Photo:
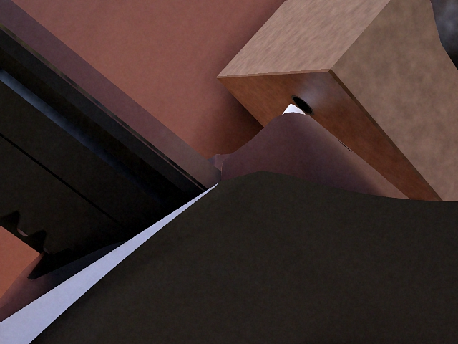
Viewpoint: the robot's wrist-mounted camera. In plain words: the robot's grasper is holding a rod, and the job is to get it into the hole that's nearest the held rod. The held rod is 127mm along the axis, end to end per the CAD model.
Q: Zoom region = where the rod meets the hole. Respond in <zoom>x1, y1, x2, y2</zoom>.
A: <zoom>250, 70, 350, 170</zoom>
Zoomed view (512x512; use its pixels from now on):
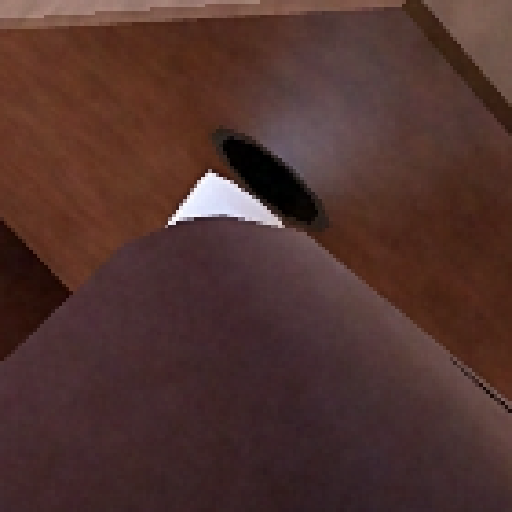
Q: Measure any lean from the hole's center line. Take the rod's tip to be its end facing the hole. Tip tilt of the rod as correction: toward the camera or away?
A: As correction, the tip should be tilted 5° away from the camera.
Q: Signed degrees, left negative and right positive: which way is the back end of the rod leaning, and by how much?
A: +4°
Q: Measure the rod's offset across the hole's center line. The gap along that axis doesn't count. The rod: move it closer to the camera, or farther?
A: Closer
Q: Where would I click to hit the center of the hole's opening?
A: (270, 180)
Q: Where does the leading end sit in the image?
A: (246, 205)
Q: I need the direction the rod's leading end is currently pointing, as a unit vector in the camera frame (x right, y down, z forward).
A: [0.61, -0.79, 0.02]
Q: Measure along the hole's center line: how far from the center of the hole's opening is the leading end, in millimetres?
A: 1 mm
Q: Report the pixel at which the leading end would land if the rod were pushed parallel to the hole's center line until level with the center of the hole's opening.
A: (259, 190)
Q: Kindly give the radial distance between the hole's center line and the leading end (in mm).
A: 2 mm
